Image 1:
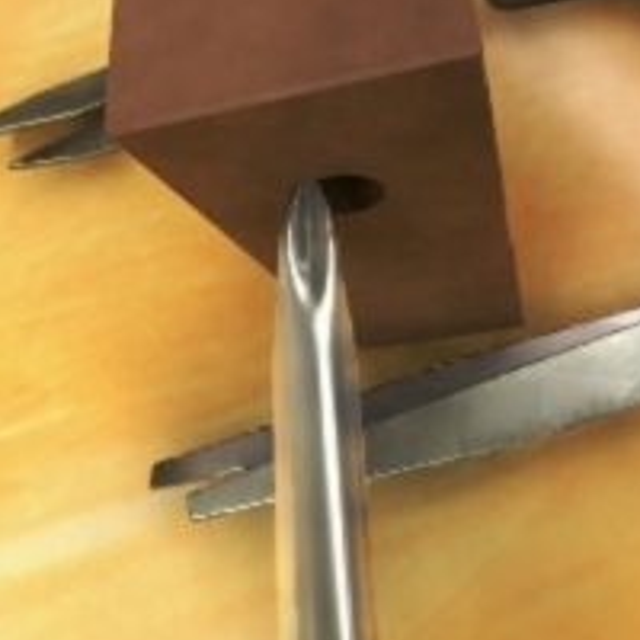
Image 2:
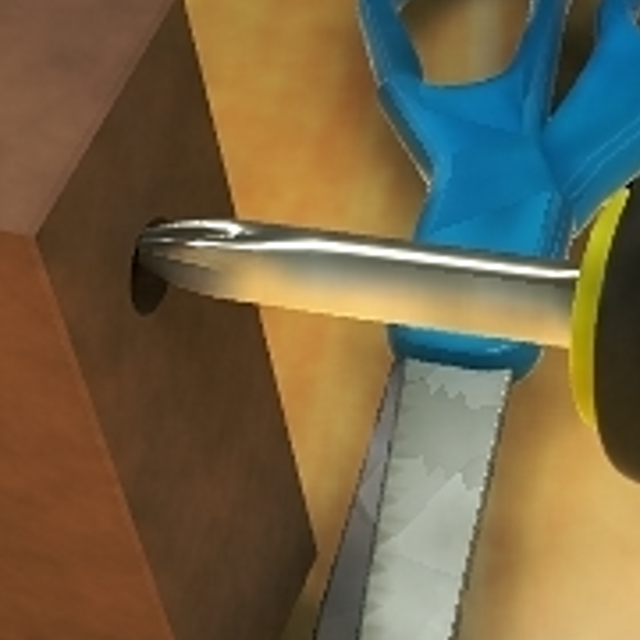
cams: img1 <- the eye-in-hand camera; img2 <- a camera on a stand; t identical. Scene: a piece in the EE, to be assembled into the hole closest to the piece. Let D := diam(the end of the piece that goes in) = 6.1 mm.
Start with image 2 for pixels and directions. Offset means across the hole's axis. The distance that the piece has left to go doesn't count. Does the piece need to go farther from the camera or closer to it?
Farther from the camera, by 4.6 mm.
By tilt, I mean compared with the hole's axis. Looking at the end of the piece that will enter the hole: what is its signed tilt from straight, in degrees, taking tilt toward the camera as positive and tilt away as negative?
-3°
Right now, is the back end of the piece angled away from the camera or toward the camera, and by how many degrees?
Toward the camera, 3 degrees
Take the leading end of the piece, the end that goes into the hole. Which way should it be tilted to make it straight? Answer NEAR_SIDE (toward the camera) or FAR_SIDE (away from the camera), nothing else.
NEAR_SIDE
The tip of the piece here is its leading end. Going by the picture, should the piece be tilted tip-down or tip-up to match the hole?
tip-up
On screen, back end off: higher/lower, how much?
Higher, 3°
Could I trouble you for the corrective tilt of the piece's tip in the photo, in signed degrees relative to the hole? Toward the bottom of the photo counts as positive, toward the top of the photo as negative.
-3°
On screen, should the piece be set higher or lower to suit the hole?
lower
